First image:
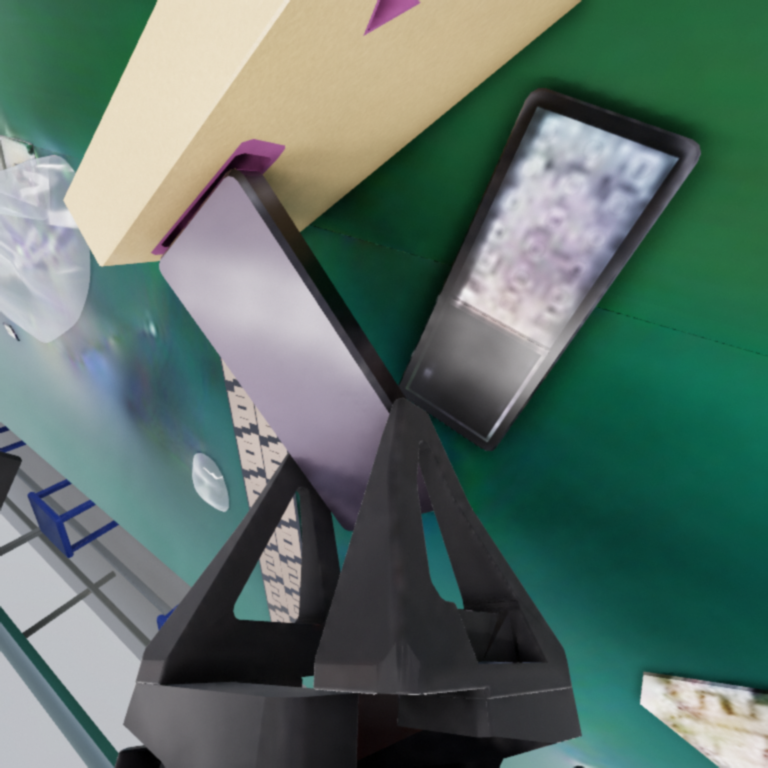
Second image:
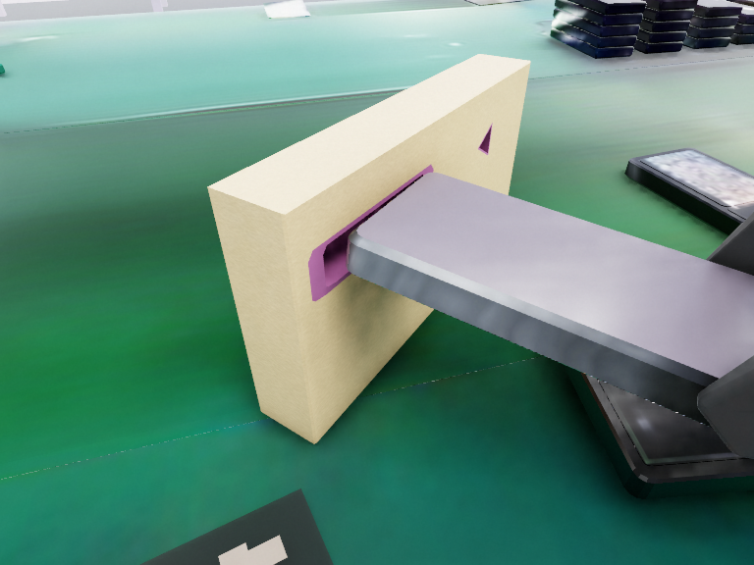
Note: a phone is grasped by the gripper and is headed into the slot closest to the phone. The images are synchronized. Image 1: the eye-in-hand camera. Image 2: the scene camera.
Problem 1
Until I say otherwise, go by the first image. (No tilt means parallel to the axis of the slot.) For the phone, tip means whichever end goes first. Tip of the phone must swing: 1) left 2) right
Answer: 2
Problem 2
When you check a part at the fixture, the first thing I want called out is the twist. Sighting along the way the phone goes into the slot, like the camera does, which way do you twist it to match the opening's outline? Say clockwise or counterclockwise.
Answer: counterclockwise
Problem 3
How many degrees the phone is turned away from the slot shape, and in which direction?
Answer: 4° clockwise
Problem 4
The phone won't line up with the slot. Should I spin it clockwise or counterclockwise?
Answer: Spin it 4° counterclockwise.
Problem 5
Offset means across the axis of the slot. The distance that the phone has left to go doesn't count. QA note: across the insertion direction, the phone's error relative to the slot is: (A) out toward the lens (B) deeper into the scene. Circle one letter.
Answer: A
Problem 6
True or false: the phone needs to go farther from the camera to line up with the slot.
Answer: True
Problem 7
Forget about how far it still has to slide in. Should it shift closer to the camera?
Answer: No
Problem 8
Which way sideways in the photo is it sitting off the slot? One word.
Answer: left
